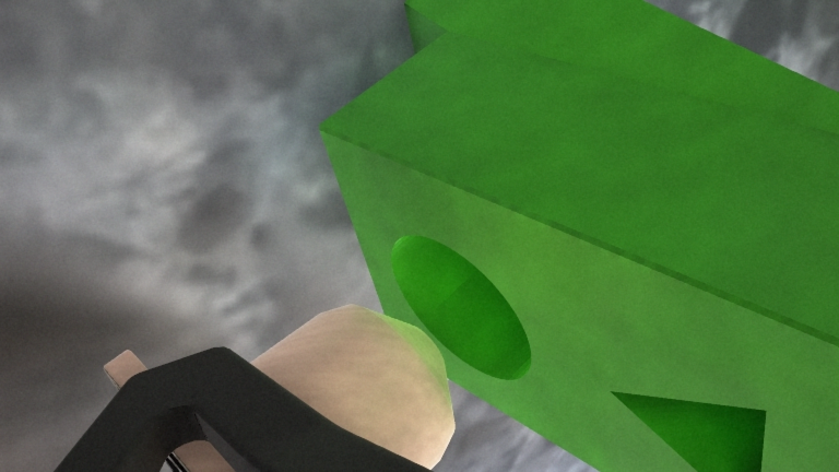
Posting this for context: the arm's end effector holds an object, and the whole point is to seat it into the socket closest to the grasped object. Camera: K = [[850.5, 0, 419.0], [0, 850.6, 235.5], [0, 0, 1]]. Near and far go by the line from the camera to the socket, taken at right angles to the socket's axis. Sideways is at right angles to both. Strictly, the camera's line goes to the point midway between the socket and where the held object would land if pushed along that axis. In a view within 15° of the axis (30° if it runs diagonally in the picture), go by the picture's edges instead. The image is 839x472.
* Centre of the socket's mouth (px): (457, 309)
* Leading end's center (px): (425, 347)
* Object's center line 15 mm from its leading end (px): (357, 404)
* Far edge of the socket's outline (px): (432, 334)
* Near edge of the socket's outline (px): (488, 279)
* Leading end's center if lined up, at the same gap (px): (416, 349)
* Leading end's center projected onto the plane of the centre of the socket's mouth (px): (467, 306)
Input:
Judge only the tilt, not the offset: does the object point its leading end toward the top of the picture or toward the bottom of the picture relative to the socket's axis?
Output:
Down
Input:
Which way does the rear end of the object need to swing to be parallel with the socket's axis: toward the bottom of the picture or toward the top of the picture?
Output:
Down
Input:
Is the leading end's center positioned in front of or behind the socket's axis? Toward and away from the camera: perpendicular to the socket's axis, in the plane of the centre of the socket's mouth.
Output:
In front
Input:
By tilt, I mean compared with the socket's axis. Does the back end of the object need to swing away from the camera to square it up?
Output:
No
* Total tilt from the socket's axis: 4 deg
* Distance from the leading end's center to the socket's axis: 3.9 mm
